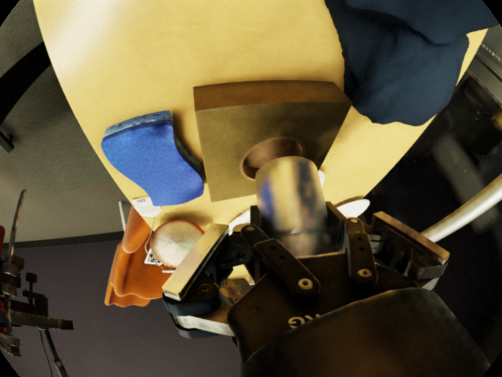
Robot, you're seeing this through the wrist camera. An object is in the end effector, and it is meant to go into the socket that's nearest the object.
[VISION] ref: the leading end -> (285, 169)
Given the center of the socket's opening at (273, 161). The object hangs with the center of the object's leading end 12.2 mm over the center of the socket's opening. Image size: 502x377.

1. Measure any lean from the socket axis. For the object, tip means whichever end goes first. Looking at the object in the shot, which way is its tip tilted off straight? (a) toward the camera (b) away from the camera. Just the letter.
a
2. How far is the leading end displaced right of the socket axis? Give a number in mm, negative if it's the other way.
7.0
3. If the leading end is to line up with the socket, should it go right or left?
Left
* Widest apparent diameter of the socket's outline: 63 px
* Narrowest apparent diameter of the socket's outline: 36 px
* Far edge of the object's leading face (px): (289, 180)
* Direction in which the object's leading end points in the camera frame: [-0.08, -0.92, 0.38]
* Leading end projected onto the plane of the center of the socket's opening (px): (280, 158)
